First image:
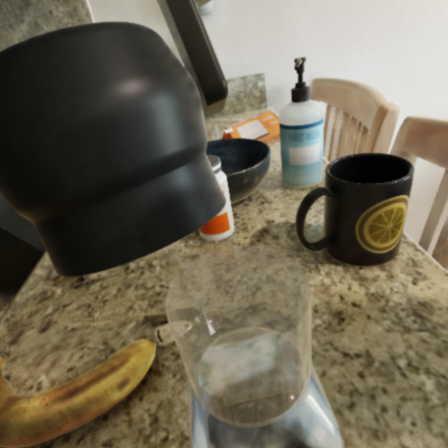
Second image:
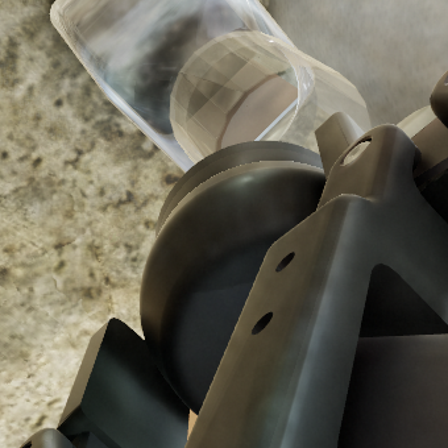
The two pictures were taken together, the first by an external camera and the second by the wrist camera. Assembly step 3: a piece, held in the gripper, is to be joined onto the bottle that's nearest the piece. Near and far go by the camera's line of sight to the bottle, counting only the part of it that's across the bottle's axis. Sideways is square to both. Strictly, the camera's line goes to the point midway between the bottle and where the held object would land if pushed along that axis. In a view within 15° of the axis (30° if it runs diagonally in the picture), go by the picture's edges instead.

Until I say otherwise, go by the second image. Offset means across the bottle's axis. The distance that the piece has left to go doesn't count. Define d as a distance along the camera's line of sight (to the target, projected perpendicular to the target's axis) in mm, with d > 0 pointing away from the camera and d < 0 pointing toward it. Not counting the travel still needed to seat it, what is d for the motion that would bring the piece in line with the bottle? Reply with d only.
5
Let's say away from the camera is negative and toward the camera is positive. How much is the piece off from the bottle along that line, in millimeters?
+5 mm
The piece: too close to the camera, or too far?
Too close
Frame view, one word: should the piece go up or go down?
up
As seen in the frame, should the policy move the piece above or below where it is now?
Above
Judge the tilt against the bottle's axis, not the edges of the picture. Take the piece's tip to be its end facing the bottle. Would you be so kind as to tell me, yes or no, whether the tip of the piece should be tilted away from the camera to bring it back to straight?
No
